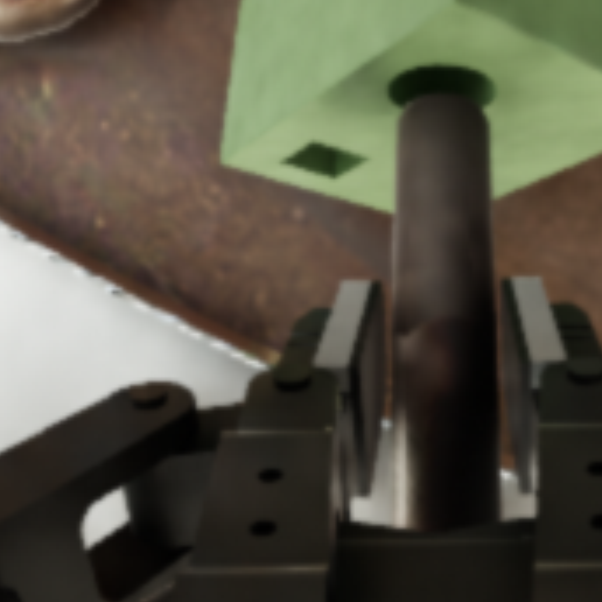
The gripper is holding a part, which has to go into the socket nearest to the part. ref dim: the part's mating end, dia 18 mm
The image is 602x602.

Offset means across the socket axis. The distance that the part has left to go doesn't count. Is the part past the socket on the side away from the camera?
Yes
